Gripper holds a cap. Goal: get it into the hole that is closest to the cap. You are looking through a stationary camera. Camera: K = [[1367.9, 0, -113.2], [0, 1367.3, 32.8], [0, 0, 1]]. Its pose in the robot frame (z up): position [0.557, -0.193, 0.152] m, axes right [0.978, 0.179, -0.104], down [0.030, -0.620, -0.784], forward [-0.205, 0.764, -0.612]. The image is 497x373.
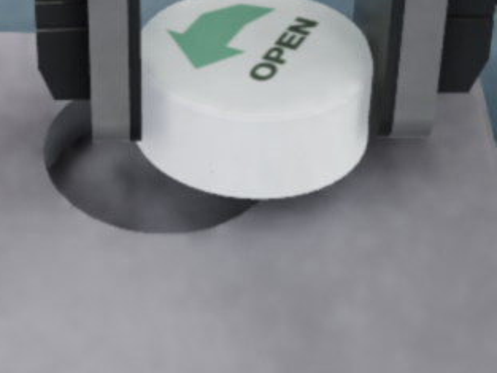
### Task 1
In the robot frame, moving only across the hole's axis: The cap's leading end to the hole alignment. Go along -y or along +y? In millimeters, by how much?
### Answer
-y, 2 mm
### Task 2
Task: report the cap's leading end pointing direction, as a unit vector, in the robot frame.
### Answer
[0.01, -0.10, -0.99]
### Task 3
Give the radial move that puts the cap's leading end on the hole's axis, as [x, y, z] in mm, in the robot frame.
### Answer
[-12.4, -1.6, 0.0]
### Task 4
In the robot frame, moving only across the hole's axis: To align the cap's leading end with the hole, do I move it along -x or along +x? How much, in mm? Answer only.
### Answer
-x, 12 mm
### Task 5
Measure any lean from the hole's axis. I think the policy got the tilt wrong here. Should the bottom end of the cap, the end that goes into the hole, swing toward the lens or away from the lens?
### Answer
away
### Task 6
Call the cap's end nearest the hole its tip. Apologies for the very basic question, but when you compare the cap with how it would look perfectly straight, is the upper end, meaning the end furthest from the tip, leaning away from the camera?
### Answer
Yes
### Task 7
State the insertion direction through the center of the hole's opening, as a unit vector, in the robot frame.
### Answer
[0.00, 0.00, -1.00]
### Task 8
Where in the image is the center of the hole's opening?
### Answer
(158, 150)
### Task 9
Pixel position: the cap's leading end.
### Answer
(247, 127)
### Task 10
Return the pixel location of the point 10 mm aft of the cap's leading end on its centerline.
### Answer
(250, 69)
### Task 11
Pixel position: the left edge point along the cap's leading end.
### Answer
(133, 121)
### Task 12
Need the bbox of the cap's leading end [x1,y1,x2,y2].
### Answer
[132, 64, 366, 199]
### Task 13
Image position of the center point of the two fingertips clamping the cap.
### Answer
(251, 69)
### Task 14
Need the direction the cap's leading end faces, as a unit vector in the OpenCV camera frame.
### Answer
[0.10, 0.84, 0.53]
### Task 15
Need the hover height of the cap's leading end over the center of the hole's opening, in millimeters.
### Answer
4 mm
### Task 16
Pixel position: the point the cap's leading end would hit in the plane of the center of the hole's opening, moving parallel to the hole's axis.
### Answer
(246, 146)
